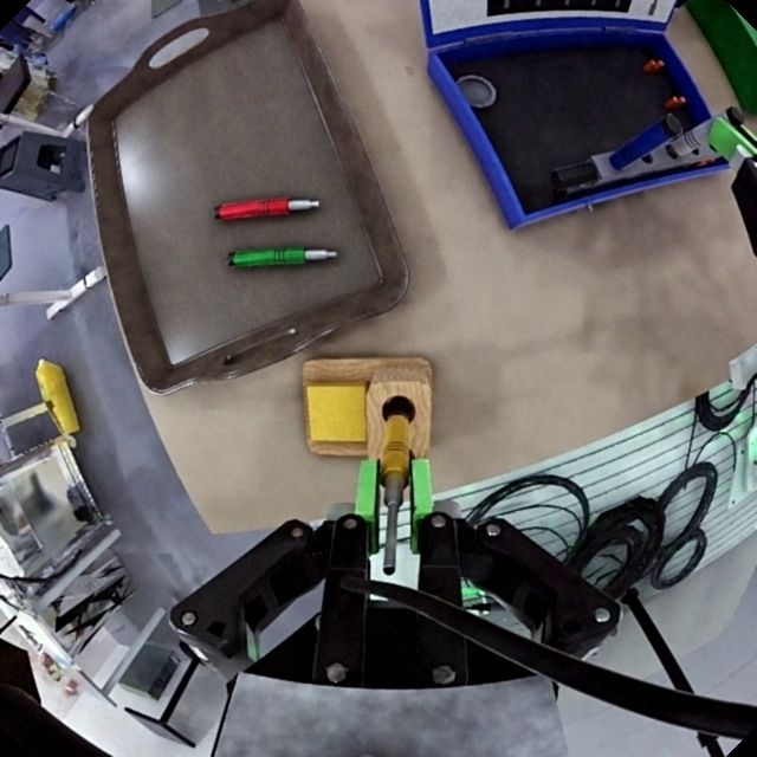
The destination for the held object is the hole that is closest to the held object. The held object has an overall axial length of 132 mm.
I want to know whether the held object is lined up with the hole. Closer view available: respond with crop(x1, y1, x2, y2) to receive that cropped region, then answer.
crop(340, 360, 460, 480)
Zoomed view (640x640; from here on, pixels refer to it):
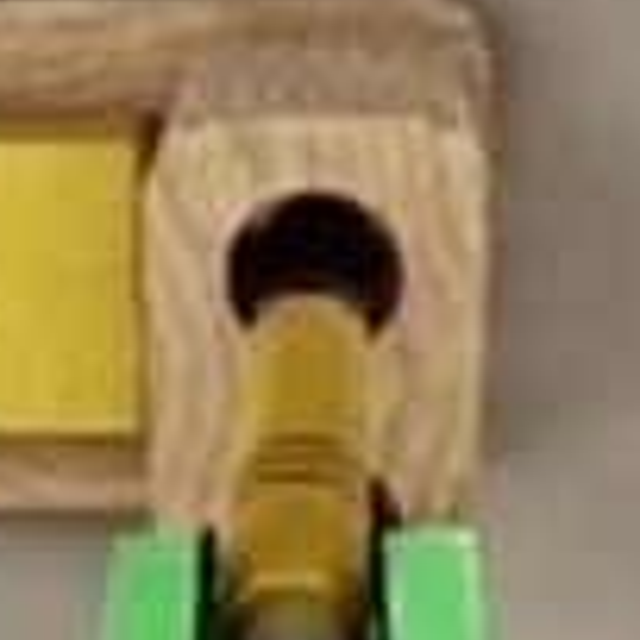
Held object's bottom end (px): (311, 322)
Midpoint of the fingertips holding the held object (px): (296, 626)
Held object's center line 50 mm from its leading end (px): (300, 510)
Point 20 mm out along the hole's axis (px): (310, 328)
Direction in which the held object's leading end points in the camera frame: [0.07, -0.24, 0.97]

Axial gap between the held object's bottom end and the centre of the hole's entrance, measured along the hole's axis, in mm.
Unclear at this size: about 23 to 49 mm. A closer look would help.
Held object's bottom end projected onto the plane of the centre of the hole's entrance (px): (315, 250)

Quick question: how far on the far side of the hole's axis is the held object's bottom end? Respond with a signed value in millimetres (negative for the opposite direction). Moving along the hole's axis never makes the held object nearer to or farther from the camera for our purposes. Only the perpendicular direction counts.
-4

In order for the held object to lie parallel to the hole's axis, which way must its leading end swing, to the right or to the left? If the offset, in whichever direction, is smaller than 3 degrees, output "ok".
ok

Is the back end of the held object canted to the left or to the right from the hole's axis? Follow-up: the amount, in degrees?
Right, 0.3 degrees

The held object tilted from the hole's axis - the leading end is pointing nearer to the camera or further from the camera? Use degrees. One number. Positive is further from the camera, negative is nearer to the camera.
-0.9

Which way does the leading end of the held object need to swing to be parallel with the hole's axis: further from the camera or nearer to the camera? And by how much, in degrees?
Further, 0.9 degrees
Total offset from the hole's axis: 4 mm
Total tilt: 0.9 degrees
